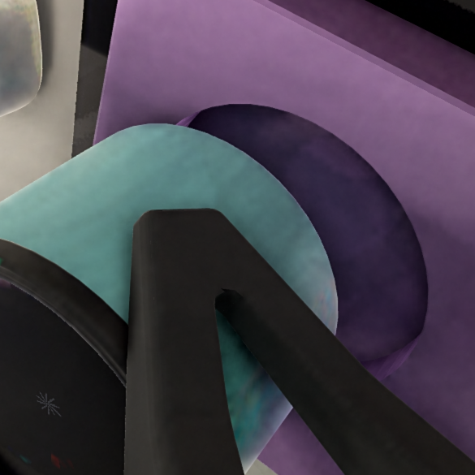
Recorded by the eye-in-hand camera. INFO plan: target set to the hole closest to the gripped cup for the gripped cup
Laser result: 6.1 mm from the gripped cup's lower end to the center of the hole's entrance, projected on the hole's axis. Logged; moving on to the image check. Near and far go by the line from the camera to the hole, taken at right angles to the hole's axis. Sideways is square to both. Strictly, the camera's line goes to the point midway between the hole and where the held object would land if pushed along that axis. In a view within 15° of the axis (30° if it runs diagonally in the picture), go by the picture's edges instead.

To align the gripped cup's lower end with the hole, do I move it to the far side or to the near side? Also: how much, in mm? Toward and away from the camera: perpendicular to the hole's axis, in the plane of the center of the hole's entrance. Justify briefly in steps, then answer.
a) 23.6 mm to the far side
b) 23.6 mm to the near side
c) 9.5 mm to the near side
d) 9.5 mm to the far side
Leading end at (199, 263), hole at (268, 257)
Gap along the axis ≈ 6.1 mm
Pushed straight in, it lands at (216, 249)
Its miss has a component of 32.9 px to the far side
Scale that way ≈ 3.46 px/mm
Offset = 32.9 / 3.46 = 9.5 mm
=> c

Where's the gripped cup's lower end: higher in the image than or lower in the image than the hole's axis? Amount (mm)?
Higher, 8.6 mm

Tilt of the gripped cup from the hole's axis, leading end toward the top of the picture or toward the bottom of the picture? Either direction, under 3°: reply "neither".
neither

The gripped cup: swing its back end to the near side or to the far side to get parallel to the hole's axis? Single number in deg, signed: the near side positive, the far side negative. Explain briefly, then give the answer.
If it were straight, the gripped cup would be seen about 48° from end-on
It's seen about 47° from end-on
Its back end leans 48 - 47 = 1° to the near side, so its leading end points to the far side
=> -1

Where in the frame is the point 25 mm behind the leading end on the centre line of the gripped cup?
(124, 333)

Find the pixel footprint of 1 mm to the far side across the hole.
3.6

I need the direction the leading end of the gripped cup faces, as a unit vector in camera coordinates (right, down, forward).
[0.52, -0.43, 0.73]

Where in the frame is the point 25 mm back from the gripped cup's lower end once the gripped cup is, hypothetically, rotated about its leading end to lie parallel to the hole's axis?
(121, 331)

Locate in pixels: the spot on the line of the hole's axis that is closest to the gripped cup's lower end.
(253, 273)
